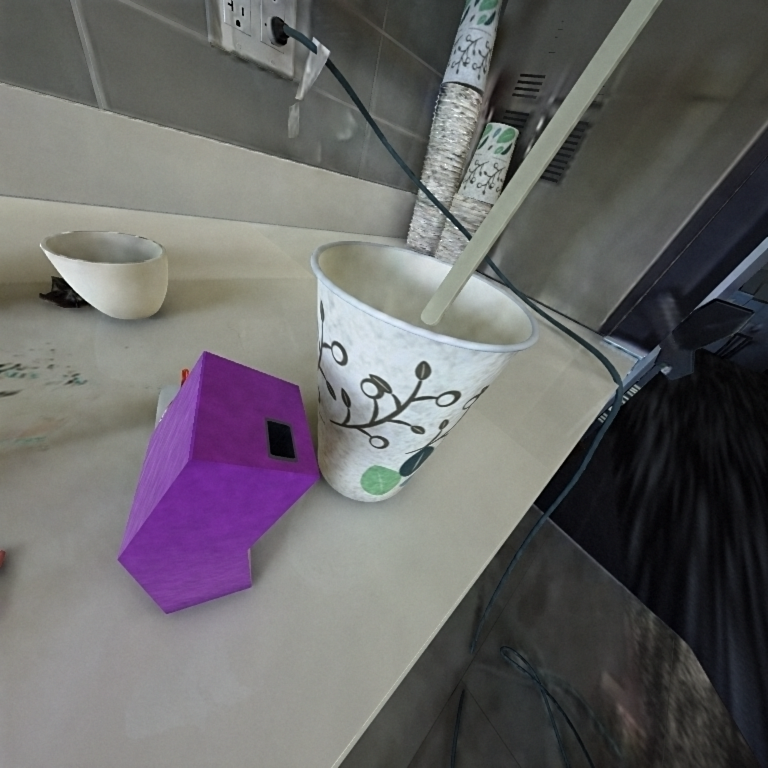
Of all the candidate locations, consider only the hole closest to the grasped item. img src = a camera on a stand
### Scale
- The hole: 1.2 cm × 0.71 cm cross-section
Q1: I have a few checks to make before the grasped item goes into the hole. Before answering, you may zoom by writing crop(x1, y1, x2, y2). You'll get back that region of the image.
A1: crop(200, 170, 560, 530)
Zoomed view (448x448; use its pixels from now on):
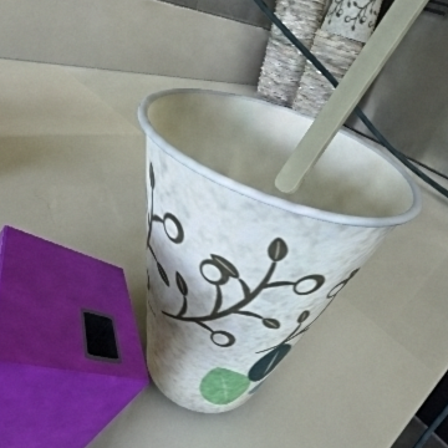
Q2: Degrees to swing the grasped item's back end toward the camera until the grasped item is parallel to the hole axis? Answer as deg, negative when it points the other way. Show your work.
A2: If it were straight, the grasped item would be seen about 87° from end-on
It's seen about 93° from end-on
Its back end leans 93 - 87 = 6° away from the camera, so its leading end points toward the camera
Answer: 6
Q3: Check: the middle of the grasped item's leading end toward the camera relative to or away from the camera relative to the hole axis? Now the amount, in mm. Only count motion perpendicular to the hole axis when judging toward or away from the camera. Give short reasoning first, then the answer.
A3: Leading end at (281, 191), hole at (100, 335)
Gap along the axis ≈ 48.9 mm
Pushed straight in, it lands at (138, 345)
Its miss has a component of 16.0 px away from the camera
Scale that way ≈ 2.86 px/mm
Offset = 16.0 / 2.86 = 5.6 mm
Answer: 5.6 mm away
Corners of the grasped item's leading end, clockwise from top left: (271, 184), (288, 195), (292, 197), (274, 187)
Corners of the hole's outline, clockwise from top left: (83, 311), (111, 318), (118, 359), (87, 354)
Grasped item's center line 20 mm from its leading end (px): (344, 98)
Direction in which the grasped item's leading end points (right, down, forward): [-0.55, 0.81, 0.21]
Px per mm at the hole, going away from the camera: 3.1
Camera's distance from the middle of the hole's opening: 8.3 cm
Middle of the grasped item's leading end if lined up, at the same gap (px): (248, 162)
